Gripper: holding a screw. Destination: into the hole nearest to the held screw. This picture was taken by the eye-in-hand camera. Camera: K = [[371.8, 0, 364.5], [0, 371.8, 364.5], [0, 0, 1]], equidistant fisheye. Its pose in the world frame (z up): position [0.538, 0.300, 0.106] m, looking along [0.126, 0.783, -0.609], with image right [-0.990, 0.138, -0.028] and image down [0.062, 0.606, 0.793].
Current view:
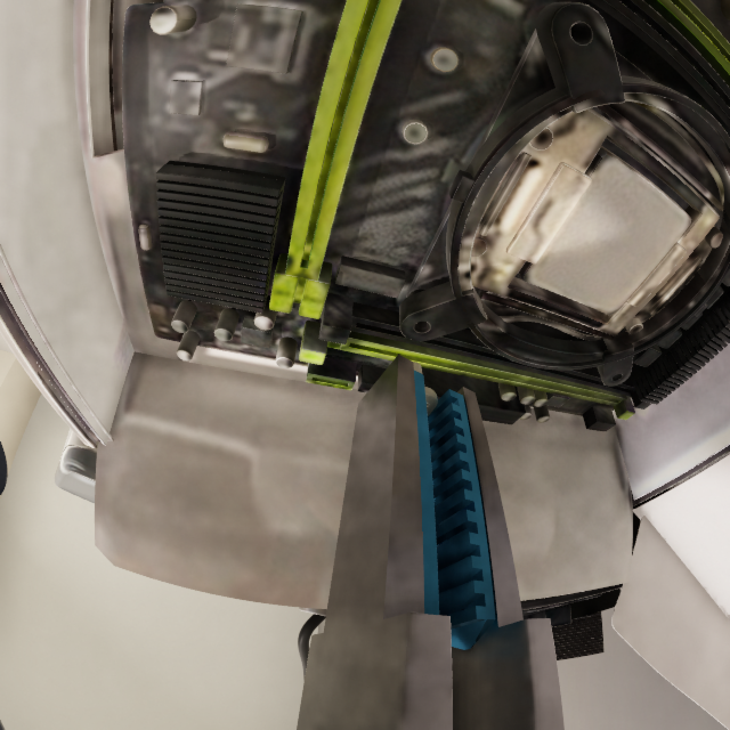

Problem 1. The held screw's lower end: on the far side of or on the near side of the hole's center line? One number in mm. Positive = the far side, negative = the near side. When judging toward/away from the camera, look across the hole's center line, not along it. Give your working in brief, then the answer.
Leading end at [413, 367], hole at [422, 327]
Gap along the axis ≈ 12.7 mm
Pushed straight in, it lands at [410, 329]
Its miss has a component of 1.2 px to the far side
Scale that way ≈ 2.56 px/mm
Offset = 1.2 / 2.56 = 0.5 mm
So: 0.5
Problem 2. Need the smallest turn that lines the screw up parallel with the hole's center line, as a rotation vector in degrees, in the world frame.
[-17, 3, 0]
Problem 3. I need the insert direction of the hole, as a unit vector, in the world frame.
[0.00, 0.00, -1.00]
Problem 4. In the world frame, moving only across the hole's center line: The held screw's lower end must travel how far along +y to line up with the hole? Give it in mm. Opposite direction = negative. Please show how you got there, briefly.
Move right ≈ 3.1 mm, along [-1.00, -0.03, 0.00]
Move to the far side ≈ -0.5 mm, along [-0.03, 1.00, 0.00]
y: 3.1 × -0.03 + -0.5 × 1.0 = -0.6 mm
So: -0.6
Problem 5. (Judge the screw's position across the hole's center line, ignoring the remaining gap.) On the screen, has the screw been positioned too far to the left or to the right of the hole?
It has been positioned too far to the left.
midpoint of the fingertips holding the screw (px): [416, 401]
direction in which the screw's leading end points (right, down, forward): [0.01, -0.58, 0.81]
